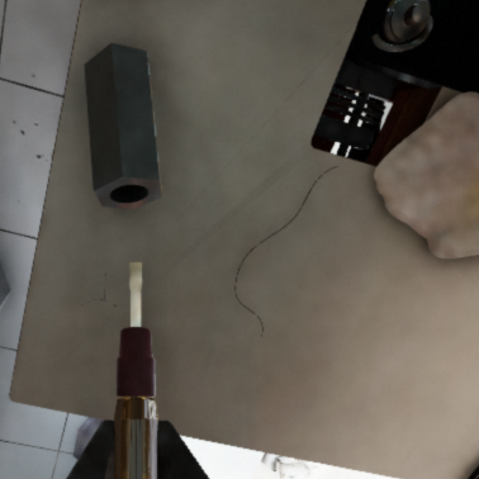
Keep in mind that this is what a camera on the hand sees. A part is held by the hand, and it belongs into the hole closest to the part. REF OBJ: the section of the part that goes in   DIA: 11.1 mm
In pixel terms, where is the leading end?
(135, 262)
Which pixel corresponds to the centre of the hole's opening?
(129, 194)
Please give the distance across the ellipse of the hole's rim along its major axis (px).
39
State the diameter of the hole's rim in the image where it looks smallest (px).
18
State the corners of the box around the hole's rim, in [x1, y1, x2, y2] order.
[109, 184, 148, 203]
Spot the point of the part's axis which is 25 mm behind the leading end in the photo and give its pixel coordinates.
(135, 339)
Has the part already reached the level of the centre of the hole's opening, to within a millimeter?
no
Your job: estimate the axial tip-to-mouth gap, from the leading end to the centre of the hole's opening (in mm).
21.0
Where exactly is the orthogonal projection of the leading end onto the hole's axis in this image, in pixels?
(134, 258)
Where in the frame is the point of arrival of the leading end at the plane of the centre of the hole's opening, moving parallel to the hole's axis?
(130, 200)
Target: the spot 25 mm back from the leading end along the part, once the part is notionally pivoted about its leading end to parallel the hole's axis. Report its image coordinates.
(142, 341)
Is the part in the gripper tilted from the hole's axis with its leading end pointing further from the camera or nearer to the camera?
further
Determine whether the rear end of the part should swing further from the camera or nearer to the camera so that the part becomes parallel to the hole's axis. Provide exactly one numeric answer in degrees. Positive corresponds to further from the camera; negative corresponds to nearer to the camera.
+8
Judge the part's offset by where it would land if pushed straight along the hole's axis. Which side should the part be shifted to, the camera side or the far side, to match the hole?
The camera side, 4.4 mm.
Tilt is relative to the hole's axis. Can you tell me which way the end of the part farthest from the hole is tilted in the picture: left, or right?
Left
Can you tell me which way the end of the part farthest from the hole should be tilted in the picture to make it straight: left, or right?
Right
